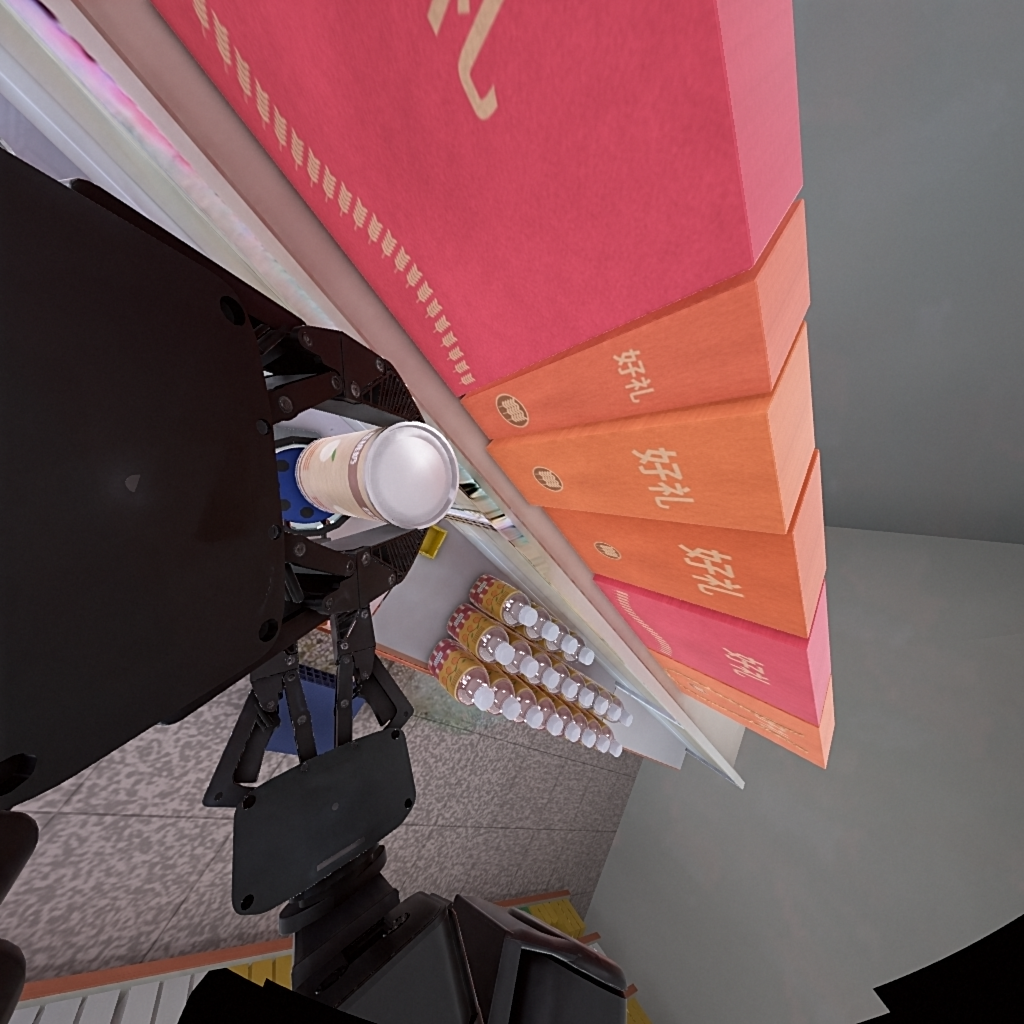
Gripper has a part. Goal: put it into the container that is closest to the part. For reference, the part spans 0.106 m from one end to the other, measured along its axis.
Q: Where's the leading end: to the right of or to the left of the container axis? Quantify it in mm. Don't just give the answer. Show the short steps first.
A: Leading end at (340, 475), container at (306, 487)
Gap along the axis ≈ 8.7 mm
Pushed straight in, it lands at (339, 475)
Its miss has a component of 33.8 px to the right
Scale that way ≈ 1.47 px/mm
Offset = 33.8 / 1.47 = 23.0 mm
=> 23.0 mm right
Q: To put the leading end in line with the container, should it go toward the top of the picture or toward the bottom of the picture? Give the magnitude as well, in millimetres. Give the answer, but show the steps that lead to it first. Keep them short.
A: Leading end at (340, 475), container at (306, 487)
Gap along the axis ≈ 8.7 mm
Pushed straight in, it lands at (339, 475)
Its miss has a component of 11.9 px toward the top of the picture
Scale that way ≈ 1.26 px/mm
Offset = 11.9 / 1.26 = 9.4 mm
=> 9.4 mm down
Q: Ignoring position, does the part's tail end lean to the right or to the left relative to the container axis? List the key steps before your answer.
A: Leading end at (340, 475)
50 mm back along its center line: (371, 475)
If it were straight, that would be at (352, 475)
The difference has a component of 19.0 px to the right
At about 1.61 px/mm, that's 19.0 / 1.61 = 11.8 mm
Its tail end leans asin(11.8 / 50) = 14° that way, so its leading end points to the left
=> right
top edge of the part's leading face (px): (338, 436)
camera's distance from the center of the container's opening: 28.5 cm
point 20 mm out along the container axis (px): (308, 488)
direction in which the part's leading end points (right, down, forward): [-0.78, -0.08, 0.62]
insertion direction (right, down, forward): [-0.61, -0.10, 0.79]
